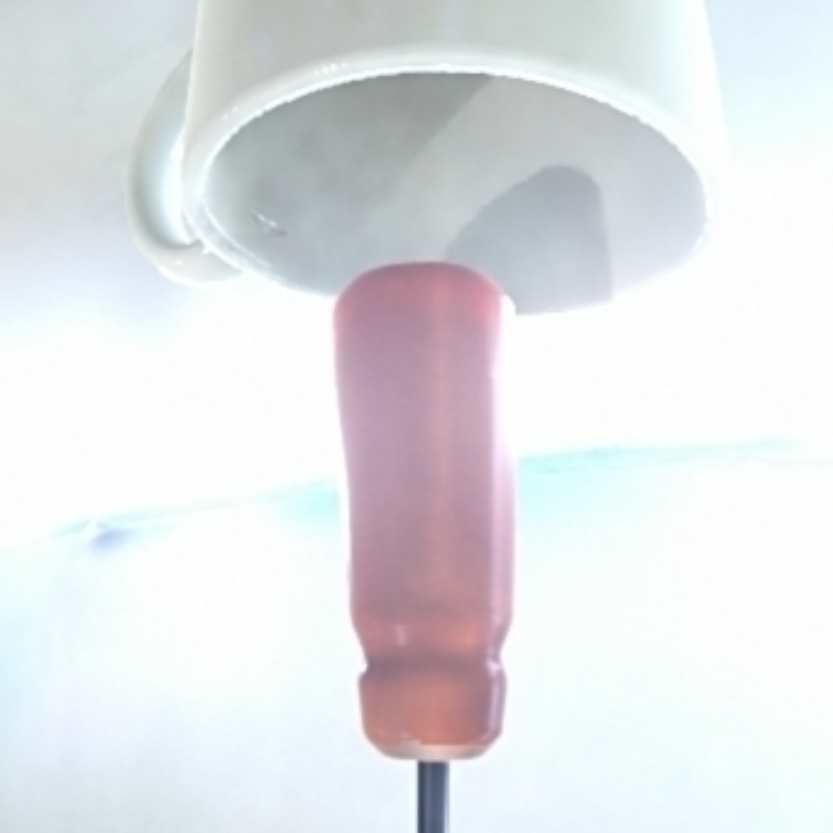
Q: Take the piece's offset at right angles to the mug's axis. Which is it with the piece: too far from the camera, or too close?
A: Too far from the camera, 20 mm.

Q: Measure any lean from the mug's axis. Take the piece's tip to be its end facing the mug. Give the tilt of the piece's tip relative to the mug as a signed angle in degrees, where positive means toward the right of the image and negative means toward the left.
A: -4°

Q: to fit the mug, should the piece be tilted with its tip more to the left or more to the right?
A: right

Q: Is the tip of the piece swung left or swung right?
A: It's swung left.

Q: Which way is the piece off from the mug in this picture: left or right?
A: left

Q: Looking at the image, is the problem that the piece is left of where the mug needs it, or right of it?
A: It's left of it.

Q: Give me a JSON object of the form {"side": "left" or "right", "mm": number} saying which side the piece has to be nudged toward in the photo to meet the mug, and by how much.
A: {"side": "right", "mm": 6}
